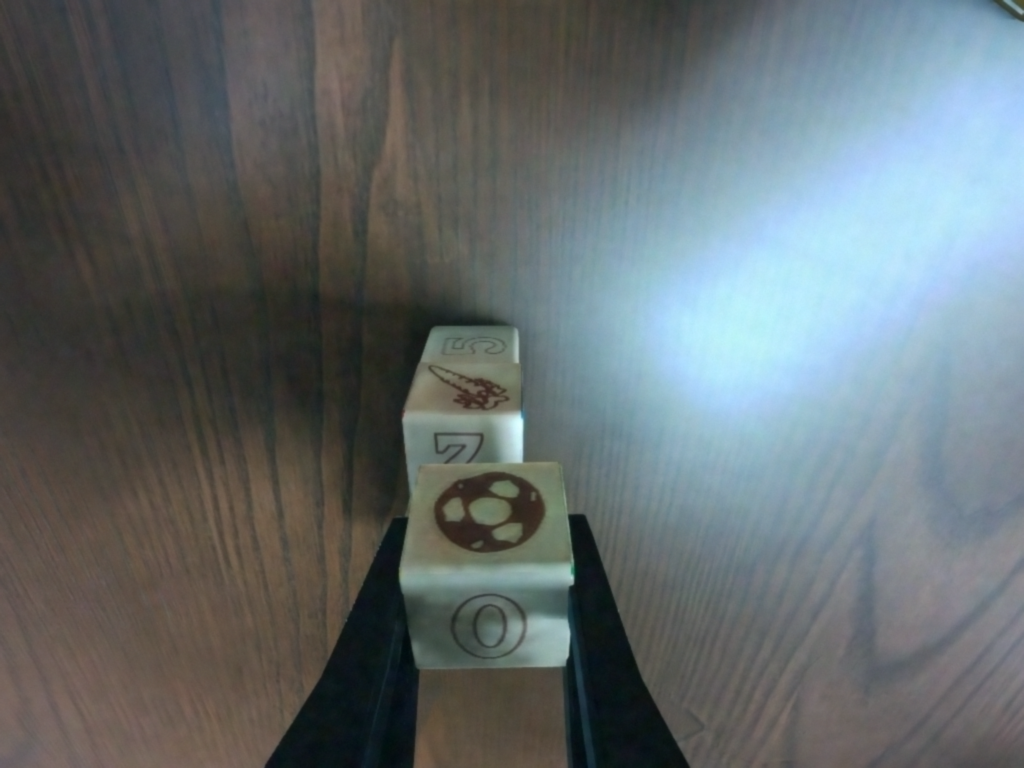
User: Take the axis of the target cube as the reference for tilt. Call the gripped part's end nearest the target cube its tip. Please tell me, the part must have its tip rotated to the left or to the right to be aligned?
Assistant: To the right.
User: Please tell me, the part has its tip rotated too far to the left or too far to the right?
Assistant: Too far to the left.
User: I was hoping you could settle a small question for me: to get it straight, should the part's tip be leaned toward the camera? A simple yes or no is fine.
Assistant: No
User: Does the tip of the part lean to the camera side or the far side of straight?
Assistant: It leans to the camera side, by 5°.
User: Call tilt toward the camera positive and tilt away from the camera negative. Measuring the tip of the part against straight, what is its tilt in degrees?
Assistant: +5°
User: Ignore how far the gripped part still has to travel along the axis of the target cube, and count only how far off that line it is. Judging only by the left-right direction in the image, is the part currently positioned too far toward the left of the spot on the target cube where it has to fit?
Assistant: No
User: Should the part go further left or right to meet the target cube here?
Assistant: left
